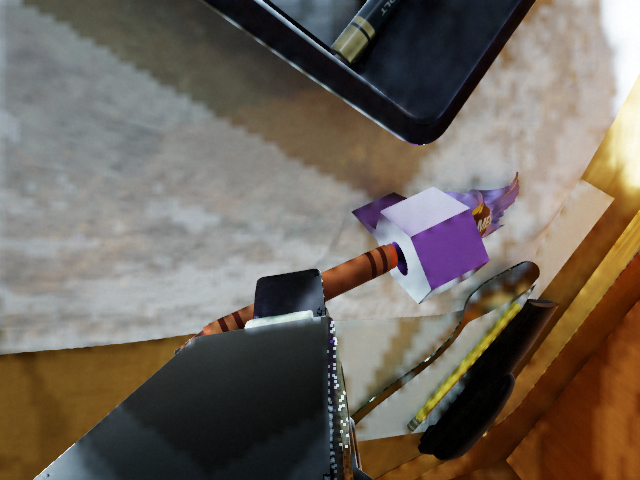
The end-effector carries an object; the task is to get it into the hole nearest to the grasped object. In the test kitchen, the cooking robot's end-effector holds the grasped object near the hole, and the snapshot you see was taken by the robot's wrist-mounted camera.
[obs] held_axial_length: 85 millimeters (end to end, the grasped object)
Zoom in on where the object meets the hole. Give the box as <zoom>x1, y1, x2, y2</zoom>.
<zoom>300, 170, 460, 330</zoom>
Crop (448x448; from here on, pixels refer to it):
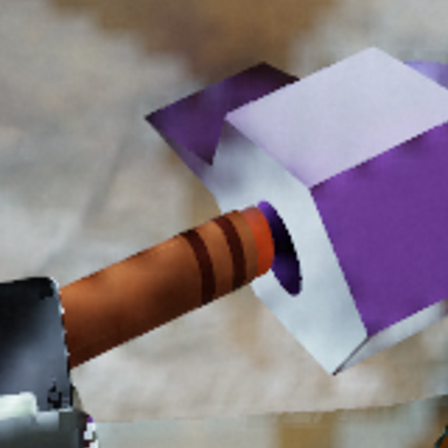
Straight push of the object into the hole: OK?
Not yet. Swing the object's back end 7° away from the camera, pivoting on its leading end. Move the object 2.5 mm down in the image and 11.9 mm away from the camera. Then guide it straight in.
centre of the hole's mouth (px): (278, 248)
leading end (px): (260, 238)
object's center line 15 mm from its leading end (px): (168, 281)
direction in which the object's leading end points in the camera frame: [0.89, -0.37, 0.28]
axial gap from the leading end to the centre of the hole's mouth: 5.8 mm
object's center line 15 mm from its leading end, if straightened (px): (166, 284)
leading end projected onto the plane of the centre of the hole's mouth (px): (296, 220)
